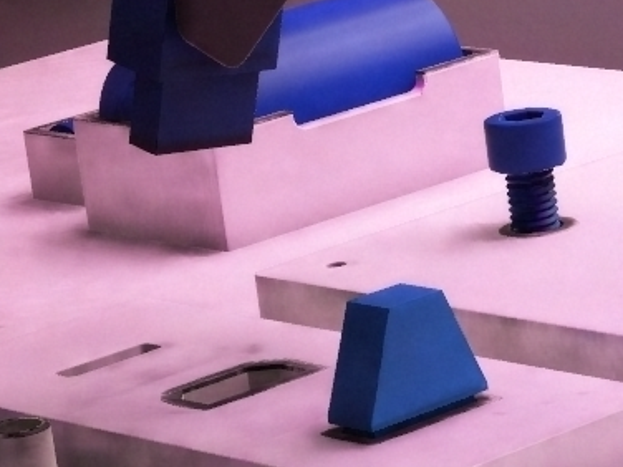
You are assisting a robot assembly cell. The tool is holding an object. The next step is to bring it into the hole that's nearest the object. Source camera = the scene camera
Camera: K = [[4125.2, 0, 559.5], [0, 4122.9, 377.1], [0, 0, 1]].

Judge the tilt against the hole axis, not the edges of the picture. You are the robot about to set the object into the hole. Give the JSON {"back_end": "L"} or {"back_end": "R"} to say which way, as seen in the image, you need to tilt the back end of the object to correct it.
{"back_end": "L"}

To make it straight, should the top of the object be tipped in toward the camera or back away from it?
It should be tipped 4.9 degrees back away from the camera.

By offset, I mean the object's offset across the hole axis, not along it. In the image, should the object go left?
No

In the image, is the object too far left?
Yes
